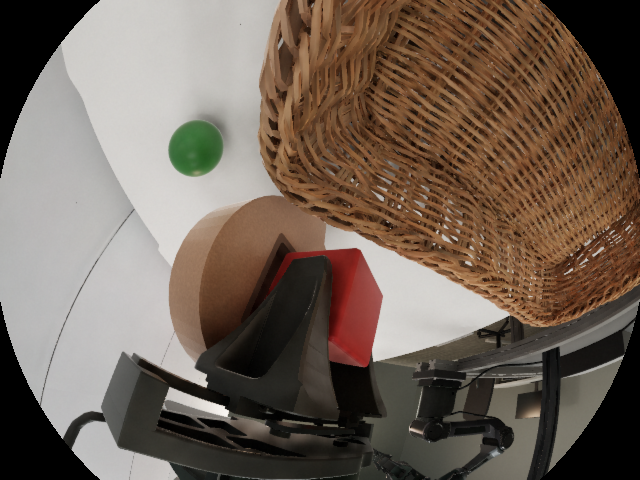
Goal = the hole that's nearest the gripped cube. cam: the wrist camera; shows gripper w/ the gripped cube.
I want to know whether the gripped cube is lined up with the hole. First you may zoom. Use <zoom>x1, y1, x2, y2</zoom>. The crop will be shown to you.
<zoom>210, 190, 400, 380</zoom>
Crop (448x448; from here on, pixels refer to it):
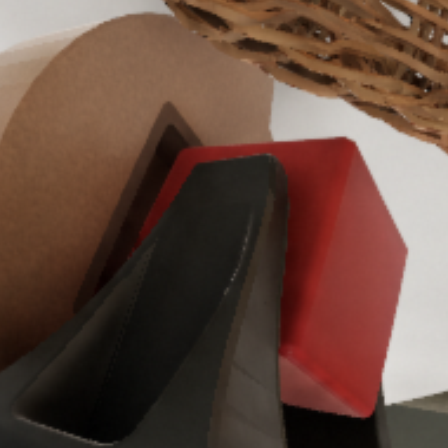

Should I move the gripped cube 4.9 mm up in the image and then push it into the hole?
Not yet. Swing the gripped cube's back end 5° away from the camera, pivoting on its leading end. Roll it 4° counterclockwise, as seen from its back end. Then make that move, and slide it straight in.
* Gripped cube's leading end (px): (194, 273)
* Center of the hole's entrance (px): (184, 254)
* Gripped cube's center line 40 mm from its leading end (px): (329, 284)
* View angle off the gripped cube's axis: 51°
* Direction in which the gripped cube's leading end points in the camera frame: [-0.84, 0.09, 0.53]
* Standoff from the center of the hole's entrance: 3.9 mm
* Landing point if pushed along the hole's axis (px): (182, 271)
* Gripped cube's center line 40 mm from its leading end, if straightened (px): (334, 288)
